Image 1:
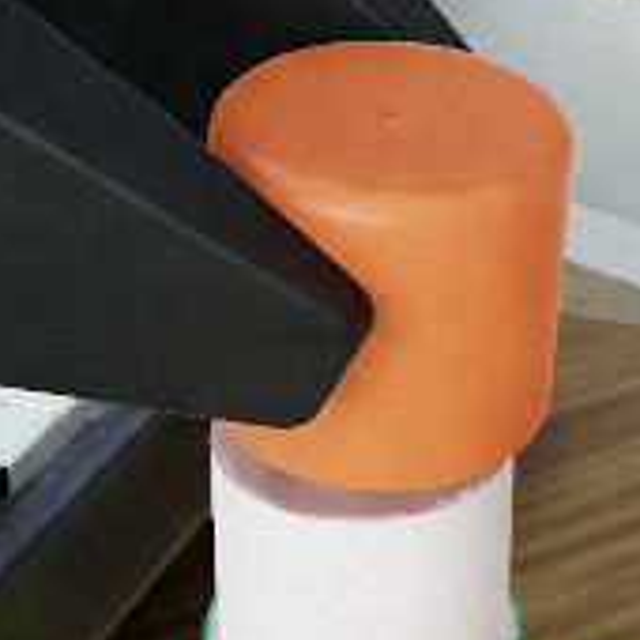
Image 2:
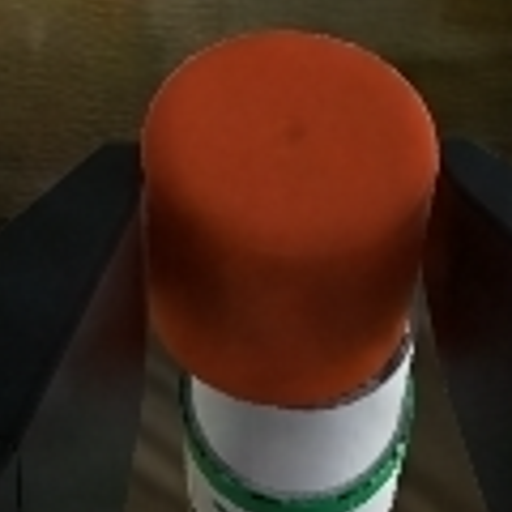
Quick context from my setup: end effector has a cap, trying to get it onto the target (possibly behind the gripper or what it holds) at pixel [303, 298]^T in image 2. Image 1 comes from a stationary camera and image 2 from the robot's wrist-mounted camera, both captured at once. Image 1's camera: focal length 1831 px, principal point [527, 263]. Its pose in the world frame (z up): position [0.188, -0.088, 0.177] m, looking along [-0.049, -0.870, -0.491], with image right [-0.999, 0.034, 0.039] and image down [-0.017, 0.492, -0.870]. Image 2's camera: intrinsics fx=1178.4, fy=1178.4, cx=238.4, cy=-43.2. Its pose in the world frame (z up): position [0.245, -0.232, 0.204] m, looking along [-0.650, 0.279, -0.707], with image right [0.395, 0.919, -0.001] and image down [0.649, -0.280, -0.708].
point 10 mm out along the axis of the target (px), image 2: [307, 245]
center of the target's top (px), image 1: [363, 429]
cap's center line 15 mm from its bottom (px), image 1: [389, 215]
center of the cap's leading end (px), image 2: [279, 283]
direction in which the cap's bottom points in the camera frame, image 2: [-0.02, 0.75, 0.67]
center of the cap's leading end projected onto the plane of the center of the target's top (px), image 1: [380, 413]
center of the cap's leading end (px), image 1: [380, 385]
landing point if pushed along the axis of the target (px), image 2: [278, 296]
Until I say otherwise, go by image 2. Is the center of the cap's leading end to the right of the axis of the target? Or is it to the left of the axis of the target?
left
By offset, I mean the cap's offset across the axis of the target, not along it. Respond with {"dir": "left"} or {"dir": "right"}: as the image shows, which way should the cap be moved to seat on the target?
{"dir": "right"}
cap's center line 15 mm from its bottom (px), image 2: [286, 189]
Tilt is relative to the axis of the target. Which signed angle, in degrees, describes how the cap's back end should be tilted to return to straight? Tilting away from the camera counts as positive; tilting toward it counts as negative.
-3.2°
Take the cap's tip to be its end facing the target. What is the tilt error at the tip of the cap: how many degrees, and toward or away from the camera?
3.2° toward the camera
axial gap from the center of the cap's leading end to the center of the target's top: 0.26 cm
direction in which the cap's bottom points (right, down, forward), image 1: [-0.08, 0.85, 0.52]
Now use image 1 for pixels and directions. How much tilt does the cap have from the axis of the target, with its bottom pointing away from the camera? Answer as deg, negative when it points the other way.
2.4
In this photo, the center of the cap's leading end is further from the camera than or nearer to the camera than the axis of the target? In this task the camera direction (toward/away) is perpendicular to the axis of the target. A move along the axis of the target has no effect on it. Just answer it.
further
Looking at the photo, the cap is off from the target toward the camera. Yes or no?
No
